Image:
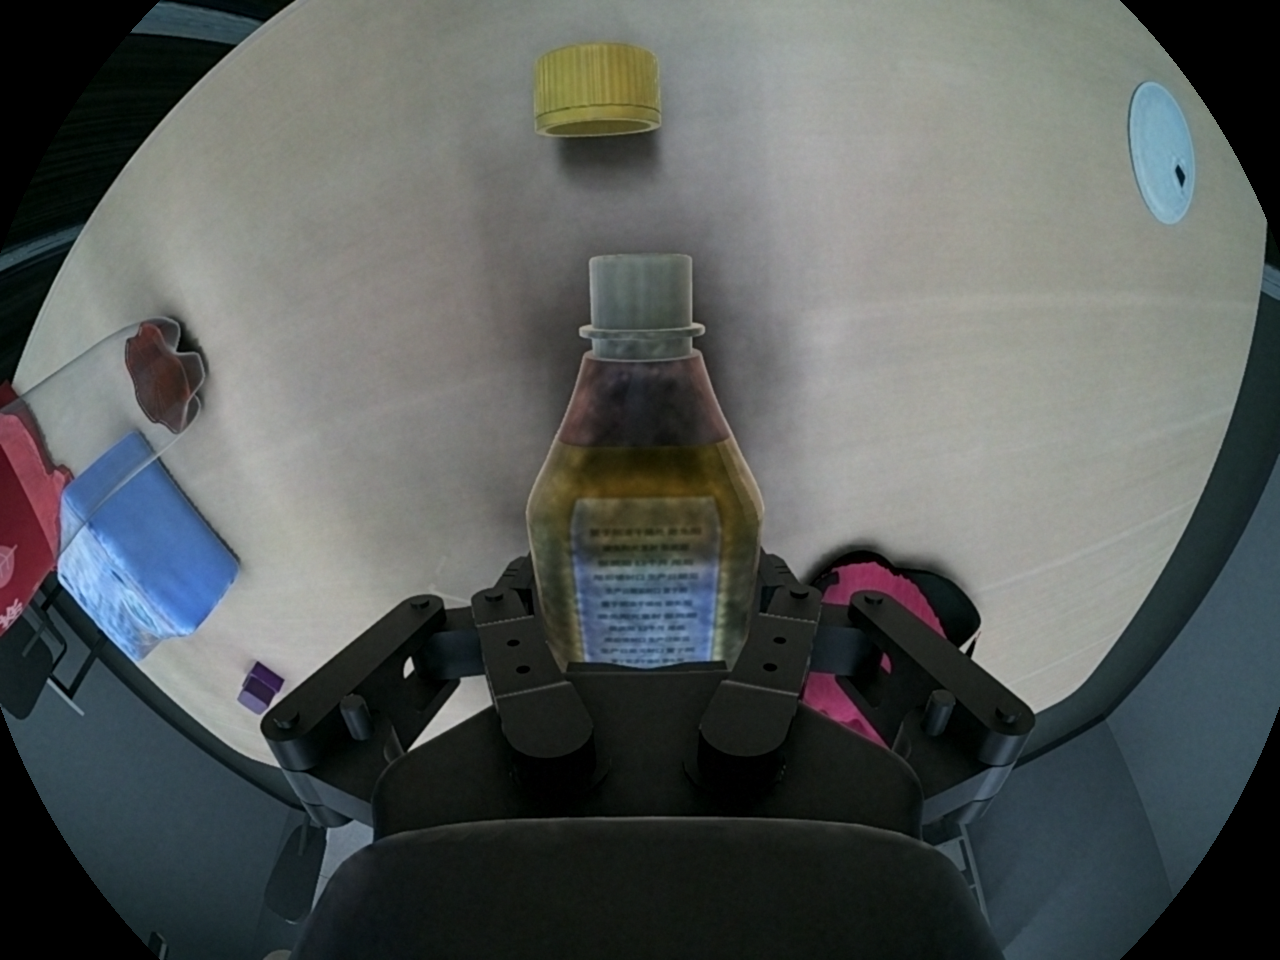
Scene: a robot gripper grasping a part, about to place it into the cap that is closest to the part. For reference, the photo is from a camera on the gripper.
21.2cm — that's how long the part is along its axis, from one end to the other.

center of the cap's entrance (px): (598,128)
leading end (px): (640,256)
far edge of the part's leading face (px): (638,259)
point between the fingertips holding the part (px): (646,571)
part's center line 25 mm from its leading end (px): (642,352)
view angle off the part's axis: 87°
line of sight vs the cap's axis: 81°
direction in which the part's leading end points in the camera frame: [-0.02, -0.91, -0.41]
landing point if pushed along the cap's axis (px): (636,124)
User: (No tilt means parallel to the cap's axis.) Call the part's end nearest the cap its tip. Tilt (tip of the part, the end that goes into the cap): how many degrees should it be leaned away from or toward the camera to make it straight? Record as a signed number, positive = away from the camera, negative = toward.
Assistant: -11°
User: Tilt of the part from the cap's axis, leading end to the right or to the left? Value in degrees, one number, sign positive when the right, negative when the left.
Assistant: 1
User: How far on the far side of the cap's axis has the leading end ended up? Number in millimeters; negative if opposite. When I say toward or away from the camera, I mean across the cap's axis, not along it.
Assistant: -2.9
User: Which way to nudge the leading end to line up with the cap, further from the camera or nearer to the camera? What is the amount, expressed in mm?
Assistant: 2.9 mm further
